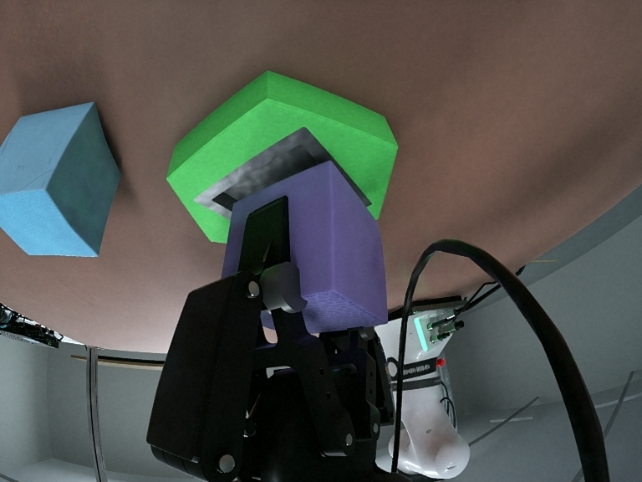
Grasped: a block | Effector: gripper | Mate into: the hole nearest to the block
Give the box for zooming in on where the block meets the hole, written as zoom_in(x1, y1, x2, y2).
zoom_in(110, 80, 440, 410)
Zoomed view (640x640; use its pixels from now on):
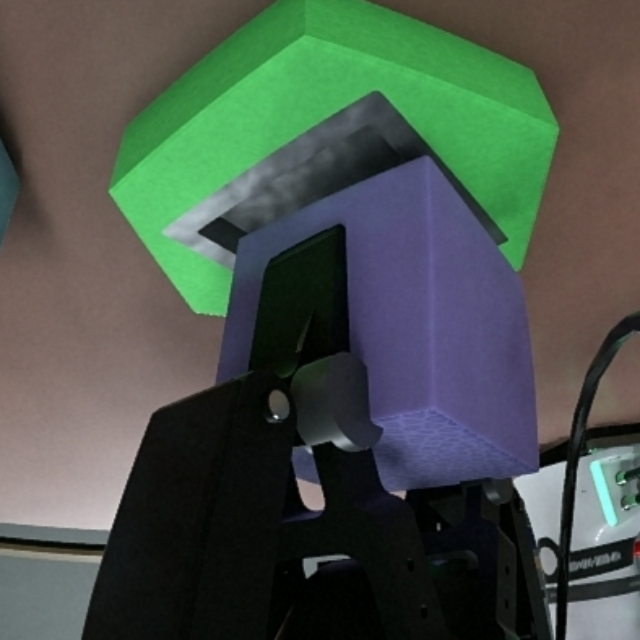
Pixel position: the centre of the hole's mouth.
(343, 233)
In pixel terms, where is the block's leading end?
(386, 258)
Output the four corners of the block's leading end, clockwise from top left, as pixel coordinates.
(237, 237), (427, 151), (523, 279), (361, 327)
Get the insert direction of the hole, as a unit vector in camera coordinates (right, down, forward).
[-0.14, -0.88, 0.46]
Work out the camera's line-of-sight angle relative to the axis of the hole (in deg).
53°
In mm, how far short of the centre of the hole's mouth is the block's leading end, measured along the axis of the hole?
13.3 mm
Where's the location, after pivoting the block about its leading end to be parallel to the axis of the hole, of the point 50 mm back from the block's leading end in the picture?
(411, 427)
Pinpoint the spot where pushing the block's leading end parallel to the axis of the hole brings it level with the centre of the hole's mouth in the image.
(381, 222)
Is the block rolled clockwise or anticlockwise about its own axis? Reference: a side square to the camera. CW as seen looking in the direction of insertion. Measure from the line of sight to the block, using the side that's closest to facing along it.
anticlockwise
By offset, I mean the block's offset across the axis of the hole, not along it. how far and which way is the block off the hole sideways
12.0 mm right
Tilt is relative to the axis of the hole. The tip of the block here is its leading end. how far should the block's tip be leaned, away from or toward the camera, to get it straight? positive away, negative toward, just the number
-2°
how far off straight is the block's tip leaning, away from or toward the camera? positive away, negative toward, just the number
+2°
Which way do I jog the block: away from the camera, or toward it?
away
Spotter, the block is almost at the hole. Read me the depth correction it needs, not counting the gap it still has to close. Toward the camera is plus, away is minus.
-3.7 mm
